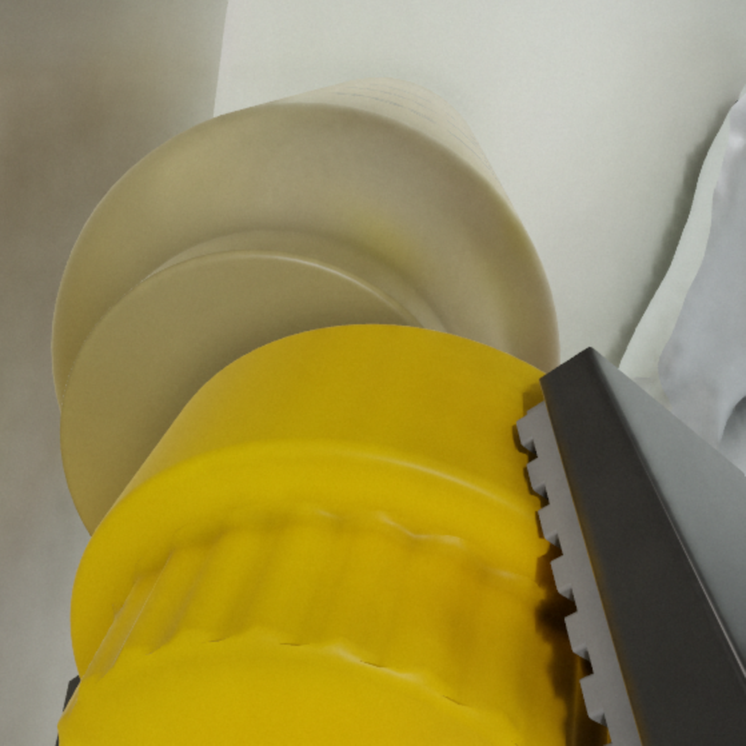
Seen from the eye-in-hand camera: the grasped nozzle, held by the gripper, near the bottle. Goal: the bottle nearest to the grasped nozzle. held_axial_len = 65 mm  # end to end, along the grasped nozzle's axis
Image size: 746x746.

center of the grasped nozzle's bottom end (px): [399, 553]
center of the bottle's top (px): [260, 458]
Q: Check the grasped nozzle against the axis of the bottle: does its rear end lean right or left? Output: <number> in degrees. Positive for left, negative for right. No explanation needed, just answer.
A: 6.1
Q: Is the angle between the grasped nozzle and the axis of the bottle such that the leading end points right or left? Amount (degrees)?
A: 6.1° right
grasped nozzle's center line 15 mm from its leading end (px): [368, 662]
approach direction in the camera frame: [0.11, -0.26, 0.96]
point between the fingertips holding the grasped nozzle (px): [369, 586]
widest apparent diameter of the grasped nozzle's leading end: 528 px
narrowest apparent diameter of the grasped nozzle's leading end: 402 px
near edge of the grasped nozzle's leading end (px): [456, 332]
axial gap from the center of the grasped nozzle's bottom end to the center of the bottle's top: 13.3 mm
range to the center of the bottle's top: 11.3 cm
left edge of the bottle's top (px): [57, 408]
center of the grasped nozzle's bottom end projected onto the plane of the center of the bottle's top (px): [402, 496]
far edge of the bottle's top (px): [223, 637]
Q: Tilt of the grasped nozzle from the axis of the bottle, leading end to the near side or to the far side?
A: near side
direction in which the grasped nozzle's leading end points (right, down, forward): [0.26, -0.44, 0.86]
